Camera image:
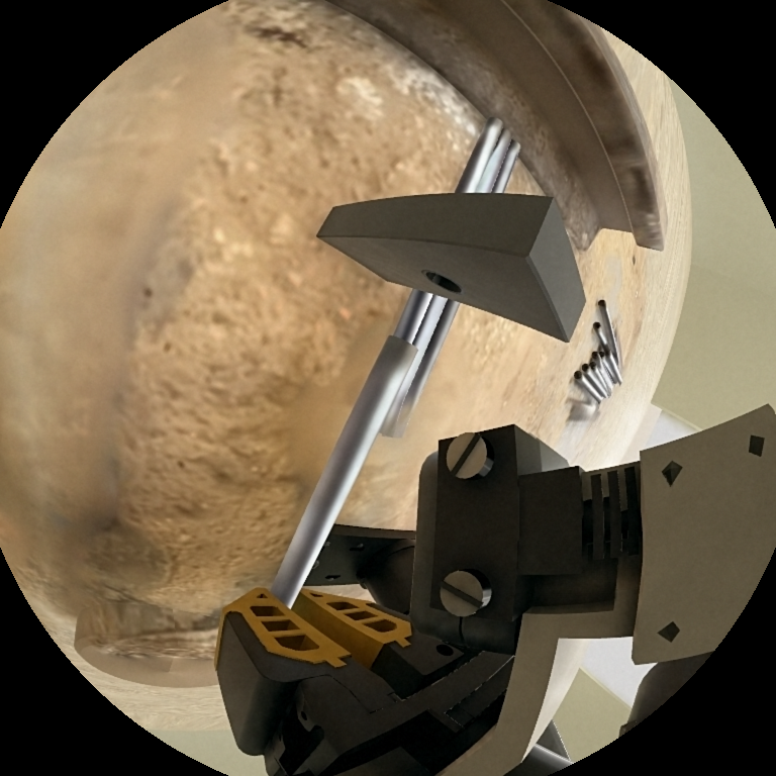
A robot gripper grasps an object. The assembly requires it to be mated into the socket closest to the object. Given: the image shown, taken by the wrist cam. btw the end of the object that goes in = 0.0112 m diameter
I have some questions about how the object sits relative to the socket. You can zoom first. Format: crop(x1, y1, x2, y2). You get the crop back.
crop(270, 220, 500, 450)
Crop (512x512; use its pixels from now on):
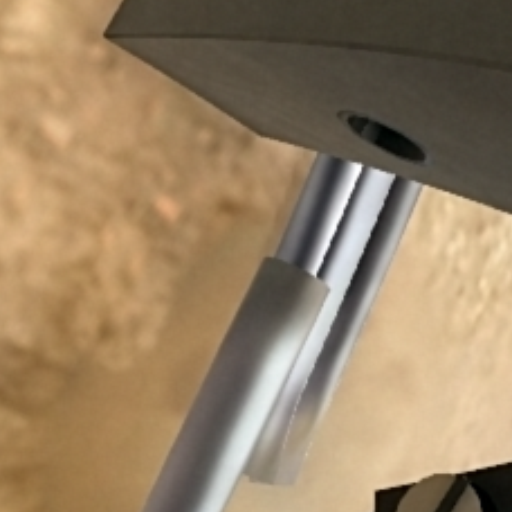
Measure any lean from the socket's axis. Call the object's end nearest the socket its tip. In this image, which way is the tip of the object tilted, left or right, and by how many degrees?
Left, 2 degrees
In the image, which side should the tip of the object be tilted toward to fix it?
Right
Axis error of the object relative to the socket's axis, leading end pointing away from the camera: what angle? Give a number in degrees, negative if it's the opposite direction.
10
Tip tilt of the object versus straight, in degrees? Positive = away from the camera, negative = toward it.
+10°
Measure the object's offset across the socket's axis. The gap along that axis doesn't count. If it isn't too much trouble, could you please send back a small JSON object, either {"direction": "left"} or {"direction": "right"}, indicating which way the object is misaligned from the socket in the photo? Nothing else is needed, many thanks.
{"direction": "left"}
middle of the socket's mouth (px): [386, 138]
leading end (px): [296, 274]
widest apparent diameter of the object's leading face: 75 px
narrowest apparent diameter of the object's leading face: 13 px
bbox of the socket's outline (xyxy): [346, 115, 426, 161]
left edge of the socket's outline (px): [346, 118]
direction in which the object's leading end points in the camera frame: [0.44, -0.90, 0.02]
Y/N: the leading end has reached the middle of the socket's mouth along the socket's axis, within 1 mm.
no
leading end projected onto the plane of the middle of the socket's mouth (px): [371, 130]
